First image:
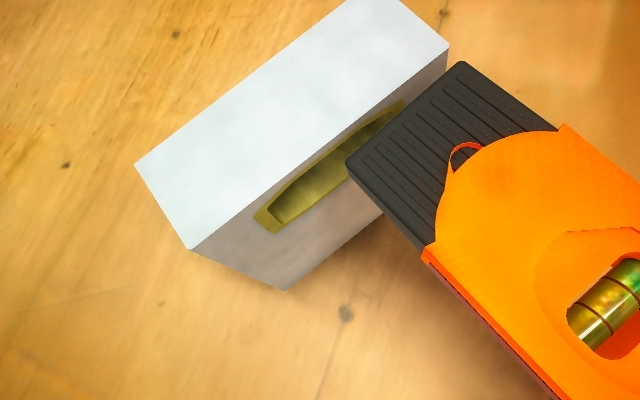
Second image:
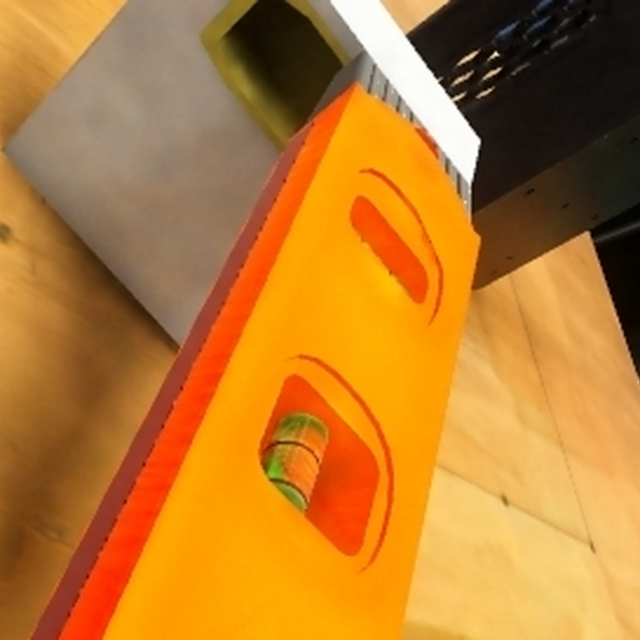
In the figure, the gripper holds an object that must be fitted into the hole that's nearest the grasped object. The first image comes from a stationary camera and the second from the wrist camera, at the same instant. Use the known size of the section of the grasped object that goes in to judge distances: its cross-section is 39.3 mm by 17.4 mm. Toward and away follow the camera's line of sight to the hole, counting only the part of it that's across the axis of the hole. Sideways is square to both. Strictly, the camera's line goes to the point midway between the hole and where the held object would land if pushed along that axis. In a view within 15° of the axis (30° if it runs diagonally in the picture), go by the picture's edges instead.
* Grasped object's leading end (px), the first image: (401, 115)
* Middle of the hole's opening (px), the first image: (333, 170)
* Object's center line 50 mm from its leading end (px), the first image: (561, 265)
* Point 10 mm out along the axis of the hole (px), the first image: (355, 195)
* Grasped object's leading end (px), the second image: (404, 130)
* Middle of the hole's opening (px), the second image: (303, 93)
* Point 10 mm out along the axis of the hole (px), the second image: (294, 107)
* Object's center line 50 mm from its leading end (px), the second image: (365, 242)
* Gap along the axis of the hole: 6 mm
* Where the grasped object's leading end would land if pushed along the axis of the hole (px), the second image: (408, 121)
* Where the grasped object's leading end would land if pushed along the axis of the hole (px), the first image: (386, 100)
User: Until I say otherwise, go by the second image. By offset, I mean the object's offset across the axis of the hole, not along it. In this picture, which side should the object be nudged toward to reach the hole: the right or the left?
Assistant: It should be nudged toward the left.
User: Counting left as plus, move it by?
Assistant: 24 mm
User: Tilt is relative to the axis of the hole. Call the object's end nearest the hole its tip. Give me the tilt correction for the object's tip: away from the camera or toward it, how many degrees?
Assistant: Away from the camera, 4°
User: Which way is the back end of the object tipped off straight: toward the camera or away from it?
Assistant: The back end is tipped away from the camera.
